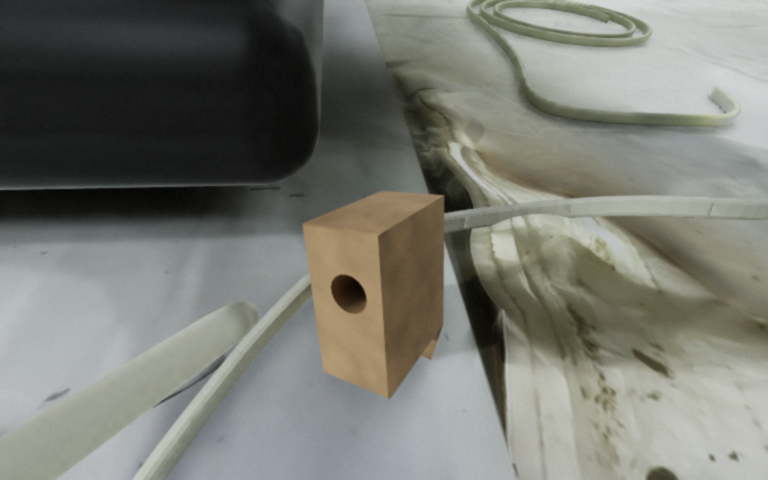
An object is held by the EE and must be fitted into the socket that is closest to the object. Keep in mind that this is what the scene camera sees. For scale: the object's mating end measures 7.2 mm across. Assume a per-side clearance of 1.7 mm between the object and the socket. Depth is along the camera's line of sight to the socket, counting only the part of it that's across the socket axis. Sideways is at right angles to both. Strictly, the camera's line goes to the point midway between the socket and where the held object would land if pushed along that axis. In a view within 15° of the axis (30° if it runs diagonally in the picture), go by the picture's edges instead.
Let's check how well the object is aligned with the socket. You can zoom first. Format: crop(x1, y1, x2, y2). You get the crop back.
crop(40, 110, 410, 480)
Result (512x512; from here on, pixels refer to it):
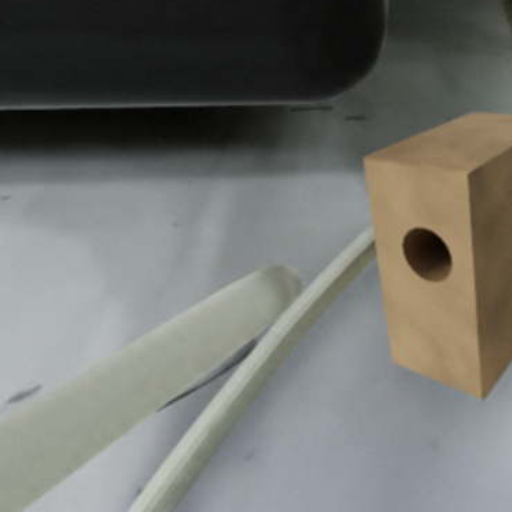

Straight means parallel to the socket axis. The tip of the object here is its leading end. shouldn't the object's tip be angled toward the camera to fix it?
yes

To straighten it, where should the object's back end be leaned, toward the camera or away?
It should be leaned away from the camera.

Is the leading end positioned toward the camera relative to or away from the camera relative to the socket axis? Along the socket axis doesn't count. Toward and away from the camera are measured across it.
Away

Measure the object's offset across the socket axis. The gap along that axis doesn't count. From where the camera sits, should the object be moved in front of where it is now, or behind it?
in front
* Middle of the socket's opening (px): [426, 255]
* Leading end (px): [292, 276]
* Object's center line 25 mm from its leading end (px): [102, 403]
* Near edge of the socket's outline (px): [445, 243]
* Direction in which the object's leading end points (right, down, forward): [0.39, -0.31, 0.87]
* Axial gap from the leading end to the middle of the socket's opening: 21.2 mm
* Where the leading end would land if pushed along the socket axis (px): [390, 217]
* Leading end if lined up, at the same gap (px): [335, 324]
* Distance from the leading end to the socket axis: 9.2 mm
